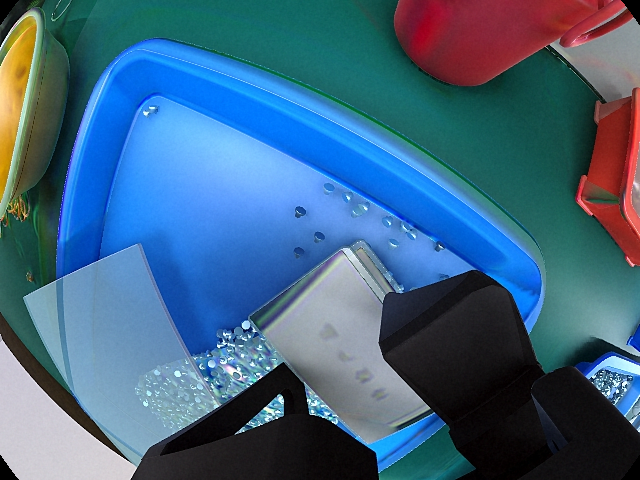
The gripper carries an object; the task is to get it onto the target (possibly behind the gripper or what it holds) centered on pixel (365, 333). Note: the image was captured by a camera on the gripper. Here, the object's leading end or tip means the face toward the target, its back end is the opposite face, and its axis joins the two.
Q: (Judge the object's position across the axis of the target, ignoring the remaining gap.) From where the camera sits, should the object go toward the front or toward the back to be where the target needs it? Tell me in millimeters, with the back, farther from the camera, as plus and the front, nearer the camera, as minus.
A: +3.1 mm
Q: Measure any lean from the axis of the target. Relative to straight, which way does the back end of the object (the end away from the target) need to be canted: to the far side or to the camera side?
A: Far side
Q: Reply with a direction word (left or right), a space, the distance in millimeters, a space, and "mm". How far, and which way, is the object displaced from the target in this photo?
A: left 4.1 mm
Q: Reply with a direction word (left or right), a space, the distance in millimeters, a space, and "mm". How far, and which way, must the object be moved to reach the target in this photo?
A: right 4.1 mm
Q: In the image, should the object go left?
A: No
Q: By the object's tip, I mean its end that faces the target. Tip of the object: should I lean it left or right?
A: Left.
